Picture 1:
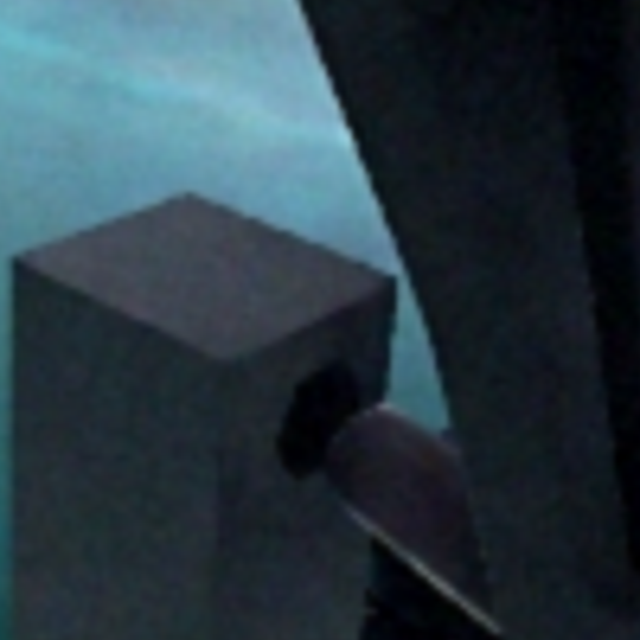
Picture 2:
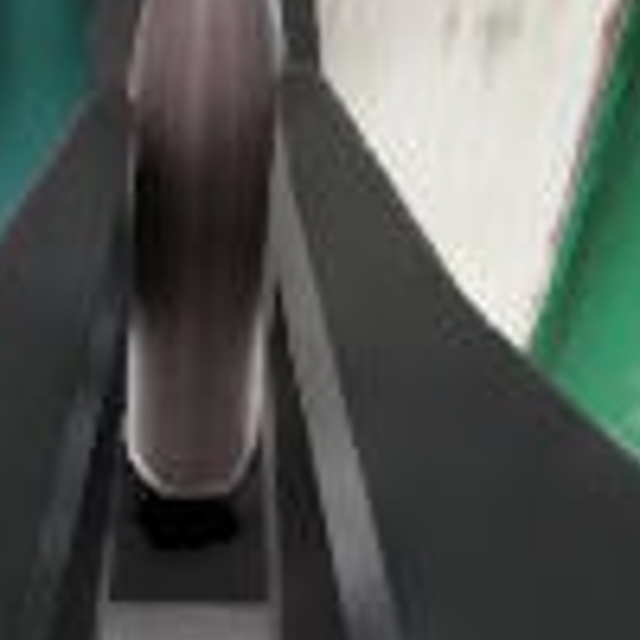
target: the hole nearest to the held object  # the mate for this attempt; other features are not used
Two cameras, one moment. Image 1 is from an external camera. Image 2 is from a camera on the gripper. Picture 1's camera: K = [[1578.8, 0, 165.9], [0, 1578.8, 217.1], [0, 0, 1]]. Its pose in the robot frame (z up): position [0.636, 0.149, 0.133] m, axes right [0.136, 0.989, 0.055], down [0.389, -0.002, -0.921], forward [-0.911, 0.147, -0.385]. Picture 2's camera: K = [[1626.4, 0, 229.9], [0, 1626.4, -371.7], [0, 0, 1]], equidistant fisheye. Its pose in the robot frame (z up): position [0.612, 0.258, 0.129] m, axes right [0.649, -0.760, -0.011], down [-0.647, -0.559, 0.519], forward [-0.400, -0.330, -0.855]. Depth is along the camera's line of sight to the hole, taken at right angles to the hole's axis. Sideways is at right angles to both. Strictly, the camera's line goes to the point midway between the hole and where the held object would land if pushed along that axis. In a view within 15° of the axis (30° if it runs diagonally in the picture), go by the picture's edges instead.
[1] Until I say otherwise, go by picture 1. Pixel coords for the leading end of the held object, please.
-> (348, 439)
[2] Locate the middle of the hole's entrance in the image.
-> (318, 419)
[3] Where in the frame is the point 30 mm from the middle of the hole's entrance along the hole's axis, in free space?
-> (620, 570)
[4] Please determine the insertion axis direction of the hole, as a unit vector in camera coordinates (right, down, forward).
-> [-0.71, -0.31, 0.63]
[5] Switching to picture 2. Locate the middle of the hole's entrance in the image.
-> (188, 491)
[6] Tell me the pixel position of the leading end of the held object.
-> (190, 466)
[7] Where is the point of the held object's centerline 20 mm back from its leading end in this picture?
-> (198, 285)
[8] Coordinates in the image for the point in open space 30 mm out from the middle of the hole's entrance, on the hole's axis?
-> (200, 285)
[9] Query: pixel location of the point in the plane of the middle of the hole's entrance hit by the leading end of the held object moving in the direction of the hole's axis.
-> (188, 486)
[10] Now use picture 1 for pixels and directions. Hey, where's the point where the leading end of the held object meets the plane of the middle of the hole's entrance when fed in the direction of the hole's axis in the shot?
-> (318, 424)
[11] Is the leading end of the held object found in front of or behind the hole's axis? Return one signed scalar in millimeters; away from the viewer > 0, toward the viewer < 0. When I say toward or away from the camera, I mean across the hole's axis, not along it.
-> +0.2
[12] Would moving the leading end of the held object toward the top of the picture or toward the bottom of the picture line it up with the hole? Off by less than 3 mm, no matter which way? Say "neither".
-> neither
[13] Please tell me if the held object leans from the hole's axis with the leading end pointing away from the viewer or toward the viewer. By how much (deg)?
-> 8° toward
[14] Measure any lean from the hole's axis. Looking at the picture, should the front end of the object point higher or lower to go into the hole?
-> lower
